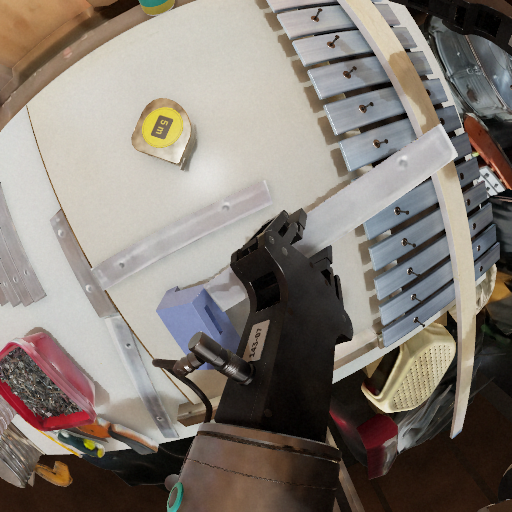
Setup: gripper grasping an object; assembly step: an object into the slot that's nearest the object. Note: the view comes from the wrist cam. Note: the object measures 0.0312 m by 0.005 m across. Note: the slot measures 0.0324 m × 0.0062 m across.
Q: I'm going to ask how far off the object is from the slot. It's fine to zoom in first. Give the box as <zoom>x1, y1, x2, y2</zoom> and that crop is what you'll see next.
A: <zoom>150, 240, 260, 350</zoom>
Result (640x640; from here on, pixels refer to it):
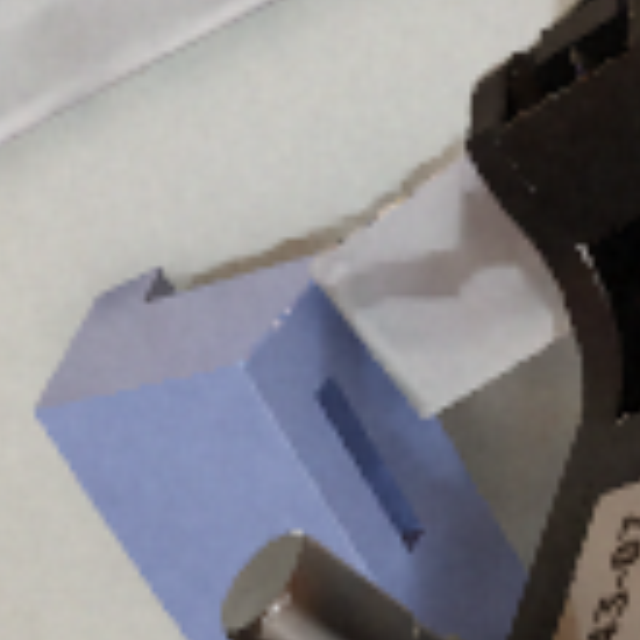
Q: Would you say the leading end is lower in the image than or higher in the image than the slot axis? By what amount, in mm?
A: Higher, 19.7 mm
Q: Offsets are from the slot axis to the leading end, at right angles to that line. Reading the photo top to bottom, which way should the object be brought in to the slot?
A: Toward the bottom
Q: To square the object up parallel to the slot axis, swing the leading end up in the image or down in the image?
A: Up
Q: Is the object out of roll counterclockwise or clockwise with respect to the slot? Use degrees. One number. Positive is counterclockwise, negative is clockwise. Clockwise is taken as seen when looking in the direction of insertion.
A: -2
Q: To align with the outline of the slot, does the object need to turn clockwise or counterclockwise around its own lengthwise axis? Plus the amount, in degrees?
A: Counterclockwise, 2 degrees
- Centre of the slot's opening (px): (370, 465)
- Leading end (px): (369, 340)
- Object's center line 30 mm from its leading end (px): (502, 255)
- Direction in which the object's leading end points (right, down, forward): [-0.75, 0.51, 0.41]
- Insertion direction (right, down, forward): [-0.87, 0.28, 0.42]
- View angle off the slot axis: 53 degrees
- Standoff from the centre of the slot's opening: 3.8 mm
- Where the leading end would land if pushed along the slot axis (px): (351, 345)
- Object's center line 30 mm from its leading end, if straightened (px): (524, 303)
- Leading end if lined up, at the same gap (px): (389, 461)
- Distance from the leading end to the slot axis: 19.8 mm
